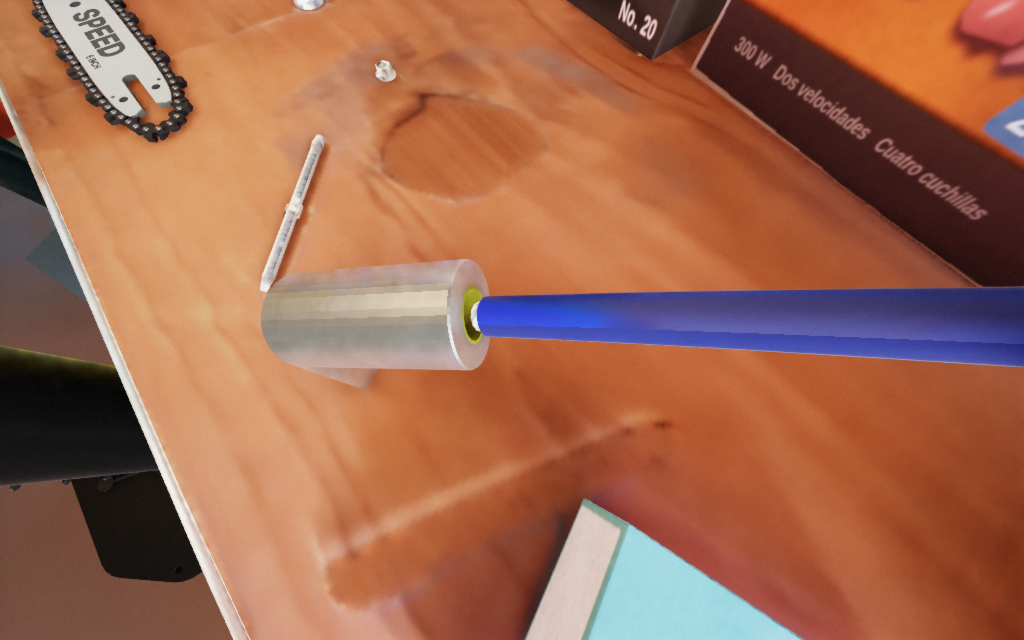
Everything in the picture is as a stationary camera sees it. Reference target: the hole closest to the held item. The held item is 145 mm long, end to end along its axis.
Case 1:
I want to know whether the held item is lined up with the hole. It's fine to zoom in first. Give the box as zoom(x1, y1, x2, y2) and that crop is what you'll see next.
zoom(390, 230, 600, 440)
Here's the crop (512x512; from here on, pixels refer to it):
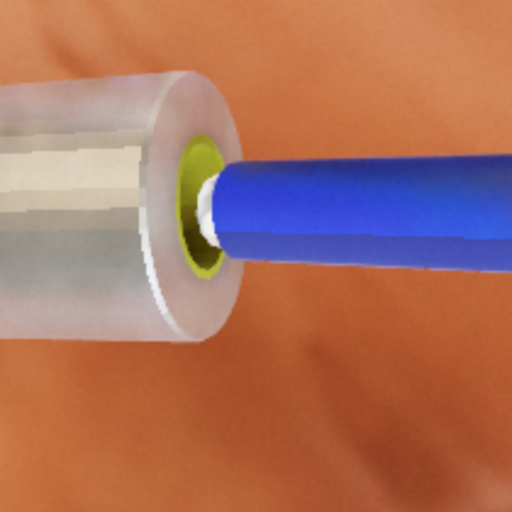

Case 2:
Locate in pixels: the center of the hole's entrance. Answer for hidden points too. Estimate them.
[205, 206]

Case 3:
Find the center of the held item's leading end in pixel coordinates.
[217, 210]

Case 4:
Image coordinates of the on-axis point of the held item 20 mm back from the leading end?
[415, 214]

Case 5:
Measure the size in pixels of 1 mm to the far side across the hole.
3.6

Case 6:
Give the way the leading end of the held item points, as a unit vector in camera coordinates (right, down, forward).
[-0.88, -0.02, 0.48]

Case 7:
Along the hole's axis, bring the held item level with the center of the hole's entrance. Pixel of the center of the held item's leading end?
[184, 211]

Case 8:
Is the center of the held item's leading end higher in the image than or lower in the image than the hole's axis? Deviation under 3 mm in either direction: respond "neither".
neither

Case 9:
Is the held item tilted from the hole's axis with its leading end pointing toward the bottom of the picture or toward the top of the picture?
Up

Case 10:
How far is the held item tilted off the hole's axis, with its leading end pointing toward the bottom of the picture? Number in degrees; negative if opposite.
-2.2

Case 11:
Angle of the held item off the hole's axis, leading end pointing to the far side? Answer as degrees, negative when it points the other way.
+13.6

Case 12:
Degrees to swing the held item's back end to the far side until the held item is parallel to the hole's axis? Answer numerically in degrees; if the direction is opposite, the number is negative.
+13.6

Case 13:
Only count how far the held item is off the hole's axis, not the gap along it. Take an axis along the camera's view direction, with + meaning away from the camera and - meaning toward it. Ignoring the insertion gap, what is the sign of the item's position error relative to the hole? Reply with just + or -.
-

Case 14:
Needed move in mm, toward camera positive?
-5.5 mm
